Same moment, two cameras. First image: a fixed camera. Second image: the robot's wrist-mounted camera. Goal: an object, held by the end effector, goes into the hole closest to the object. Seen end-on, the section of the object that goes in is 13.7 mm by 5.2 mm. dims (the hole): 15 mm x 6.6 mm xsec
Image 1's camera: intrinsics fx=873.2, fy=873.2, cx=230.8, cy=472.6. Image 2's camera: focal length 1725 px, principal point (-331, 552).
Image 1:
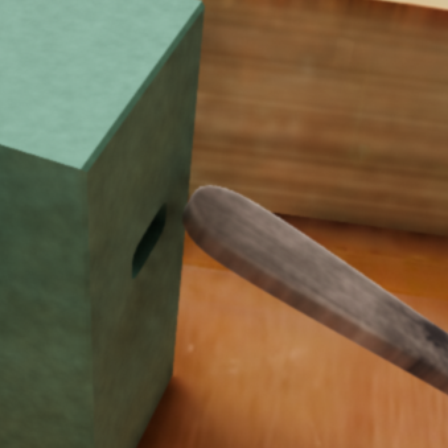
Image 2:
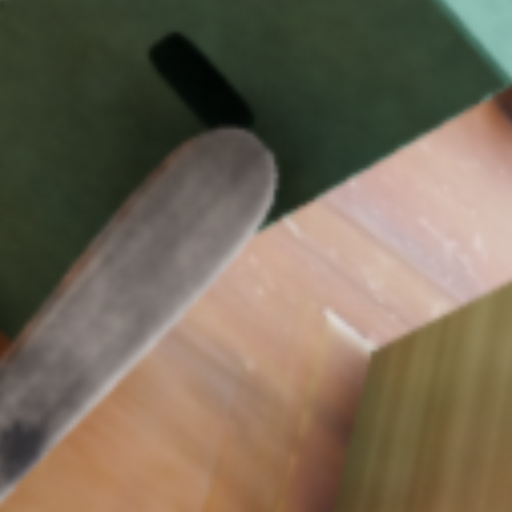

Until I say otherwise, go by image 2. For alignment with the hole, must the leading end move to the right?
No
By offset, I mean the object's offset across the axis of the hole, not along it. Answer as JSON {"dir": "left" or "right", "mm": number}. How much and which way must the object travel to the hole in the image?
{"dir": "left", "mm": 9.1}
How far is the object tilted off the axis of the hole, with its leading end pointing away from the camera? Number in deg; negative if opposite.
-19
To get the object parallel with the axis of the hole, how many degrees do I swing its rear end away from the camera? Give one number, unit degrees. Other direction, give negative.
-19
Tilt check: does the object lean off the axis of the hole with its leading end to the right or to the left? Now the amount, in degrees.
Right, 5 deg
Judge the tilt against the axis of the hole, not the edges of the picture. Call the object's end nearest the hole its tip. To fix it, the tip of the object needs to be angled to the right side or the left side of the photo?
It needs to be angled to the left side.
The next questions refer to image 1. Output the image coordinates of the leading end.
(188, 201)
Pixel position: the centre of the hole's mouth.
(149, 240)
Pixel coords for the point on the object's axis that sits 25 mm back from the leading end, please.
(316, 282)
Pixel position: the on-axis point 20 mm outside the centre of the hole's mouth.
(268, 277)
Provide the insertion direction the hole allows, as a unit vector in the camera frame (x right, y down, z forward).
[-0.94, -0.32, 0.09]
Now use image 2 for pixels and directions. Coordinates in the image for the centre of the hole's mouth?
(201, 86)
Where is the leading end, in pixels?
(253, 146)
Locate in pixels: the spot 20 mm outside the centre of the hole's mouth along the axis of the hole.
(131, 180)
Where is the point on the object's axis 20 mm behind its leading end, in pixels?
(150, 264)
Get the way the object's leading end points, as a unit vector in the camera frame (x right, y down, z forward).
[0.66, -0.73, 0.18]
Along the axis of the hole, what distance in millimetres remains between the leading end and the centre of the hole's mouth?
3.2 mm
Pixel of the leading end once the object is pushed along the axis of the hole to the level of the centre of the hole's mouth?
(263, 131)
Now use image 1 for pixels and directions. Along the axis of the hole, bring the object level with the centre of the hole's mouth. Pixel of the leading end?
(169, 195)
